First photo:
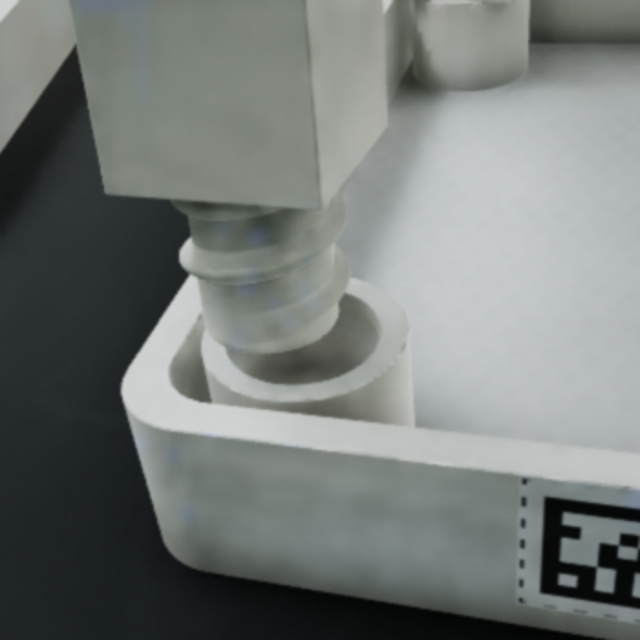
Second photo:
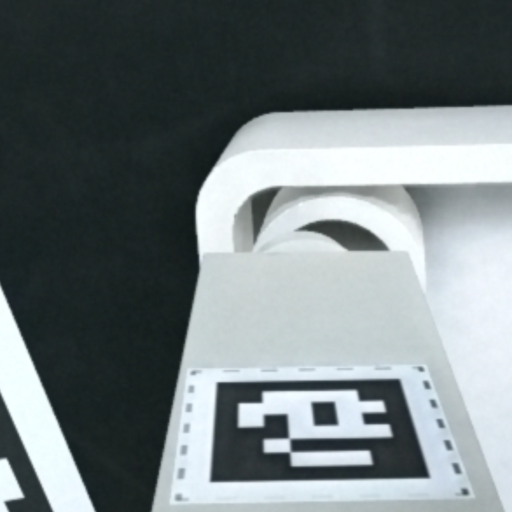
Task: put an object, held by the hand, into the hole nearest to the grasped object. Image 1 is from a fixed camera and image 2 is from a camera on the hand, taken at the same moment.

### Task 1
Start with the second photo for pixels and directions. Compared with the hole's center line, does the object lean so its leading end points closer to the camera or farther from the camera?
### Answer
Farther

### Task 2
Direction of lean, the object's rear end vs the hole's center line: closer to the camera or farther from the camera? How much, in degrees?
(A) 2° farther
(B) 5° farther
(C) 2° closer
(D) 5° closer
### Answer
C

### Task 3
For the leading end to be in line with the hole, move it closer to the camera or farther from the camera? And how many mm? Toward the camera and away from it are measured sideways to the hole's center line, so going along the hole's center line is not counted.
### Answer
1.4 mm farther

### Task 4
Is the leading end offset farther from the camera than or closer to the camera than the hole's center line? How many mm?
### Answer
1.4 mm closer

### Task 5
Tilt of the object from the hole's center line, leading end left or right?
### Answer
Left

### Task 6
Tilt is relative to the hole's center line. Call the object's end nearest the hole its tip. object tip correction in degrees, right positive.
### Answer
6
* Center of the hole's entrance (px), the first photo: [302, 333]
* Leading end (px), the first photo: [272, 321]
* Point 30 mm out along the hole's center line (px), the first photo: [278, 162]
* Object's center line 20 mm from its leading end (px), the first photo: [258, 197]
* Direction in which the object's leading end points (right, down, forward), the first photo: [0.08, 0.86, 0.51]
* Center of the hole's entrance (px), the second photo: [333, 284]
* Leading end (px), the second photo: [300, 283]
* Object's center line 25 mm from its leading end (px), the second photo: [304, 342]
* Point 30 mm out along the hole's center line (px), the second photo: [321, 355]
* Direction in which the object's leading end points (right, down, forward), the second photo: [0.01, -0.46, 0.89]
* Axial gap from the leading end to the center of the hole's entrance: 6.1 mm
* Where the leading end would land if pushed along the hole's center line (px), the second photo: [303, 271]
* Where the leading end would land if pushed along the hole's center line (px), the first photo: [277, 353]
